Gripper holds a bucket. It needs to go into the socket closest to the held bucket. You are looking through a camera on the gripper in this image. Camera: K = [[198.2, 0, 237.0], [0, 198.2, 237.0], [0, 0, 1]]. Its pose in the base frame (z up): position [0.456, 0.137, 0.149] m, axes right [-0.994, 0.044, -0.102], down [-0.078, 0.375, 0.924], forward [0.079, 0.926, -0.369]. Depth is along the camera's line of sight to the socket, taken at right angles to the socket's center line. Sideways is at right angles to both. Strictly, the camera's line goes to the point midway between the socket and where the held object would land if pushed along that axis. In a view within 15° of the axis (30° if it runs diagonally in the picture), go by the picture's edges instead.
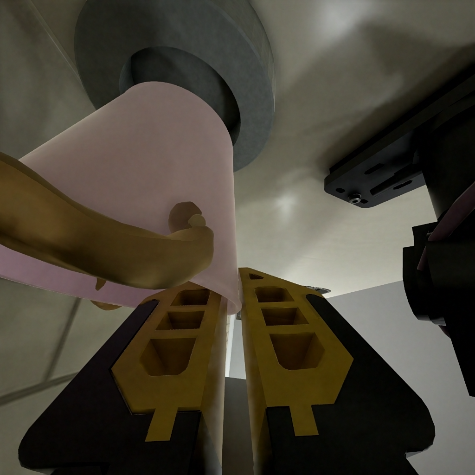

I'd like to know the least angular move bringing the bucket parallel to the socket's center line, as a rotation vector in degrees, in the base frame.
[-7, -1, 0]
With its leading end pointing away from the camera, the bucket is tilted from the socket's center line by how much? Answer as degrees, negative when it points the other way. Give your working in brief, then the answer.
If it were straight, the bucket would be seen about 48° from end-on
It's seen about 43° from end-on
Its back end leans 48 - 43 = 5° closer to the camera, so its leading end points farther from the camera
=> 5
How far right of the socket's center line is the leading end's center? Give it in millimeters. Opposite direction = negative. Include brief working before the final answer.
Leading end at [177, 146], socket at [183, 119]
Gap along the axis ≈ 25.2 mm
Pushed straight in, it lands at [185, 118]
Its miss has a component of 2.2 px right
Scale that way ≈ 1.64 px/mm
Offset = 2.2 / 1.64 = 1.3 mm
=> 1.3
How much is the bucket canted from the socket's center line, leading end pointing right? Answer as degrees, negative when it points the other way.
4
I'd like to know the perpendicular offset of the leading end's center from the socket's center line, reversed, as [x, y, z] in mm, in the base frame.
[2.0, 0.8, 0.0]
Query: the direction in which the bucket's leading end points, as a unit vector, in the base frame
[-0.02, 0.12, -0.99]
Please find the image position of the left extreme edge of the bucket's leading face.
[116, 116]
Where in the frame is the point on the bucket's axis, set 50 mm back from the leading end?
[151, 210]
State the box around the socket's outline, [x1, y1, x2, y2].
[119, 46, 240, 161]
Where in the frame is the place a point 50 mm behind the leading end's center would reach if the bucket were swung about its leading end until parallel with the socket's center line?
[157, 217]
